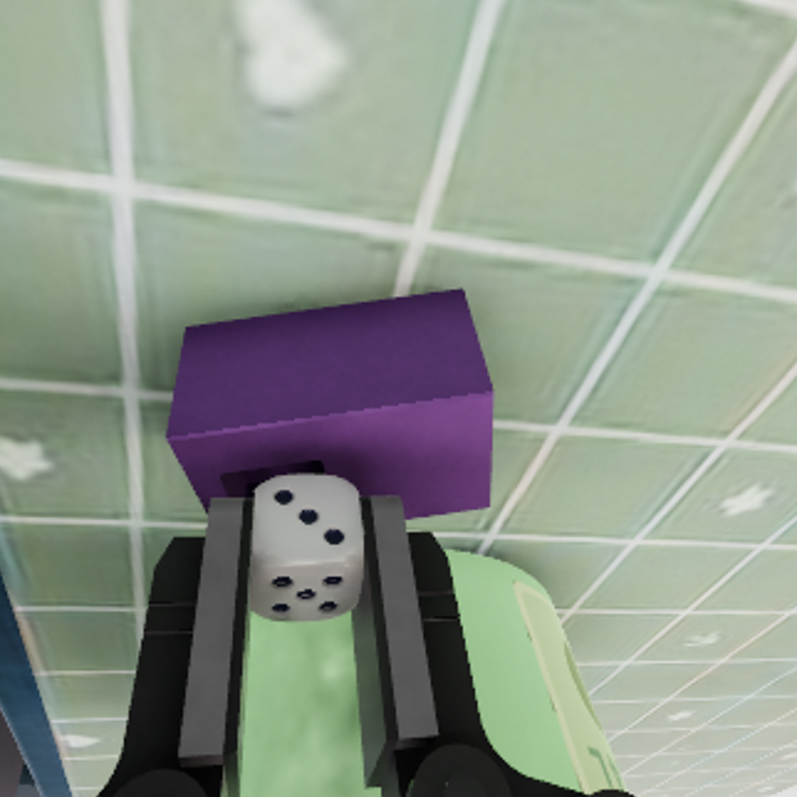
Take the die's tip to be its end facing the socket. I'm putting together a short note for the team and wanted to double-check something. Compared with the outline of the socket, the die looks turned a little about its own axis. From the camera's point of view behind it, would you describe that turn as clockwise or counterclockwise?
Clockwise

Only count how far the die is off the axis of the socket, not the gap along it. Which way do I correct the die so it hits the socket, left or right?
left

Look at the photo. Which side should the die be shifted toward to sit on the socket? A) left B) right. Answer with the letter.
A

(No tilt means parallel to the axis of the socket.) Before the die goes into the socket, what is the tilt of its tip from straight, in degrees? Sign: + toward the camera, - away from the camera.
-4°

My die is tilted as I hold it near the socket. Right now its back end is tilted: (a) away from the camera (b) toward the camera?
b

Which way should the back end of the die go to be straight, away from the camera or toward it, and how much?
Away from the camera, 4 degrees.

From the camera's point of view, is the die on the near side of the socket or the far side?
The near side.

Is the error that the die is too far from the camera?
No

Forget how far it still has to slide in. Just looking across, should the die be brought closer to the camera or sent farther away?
farther away
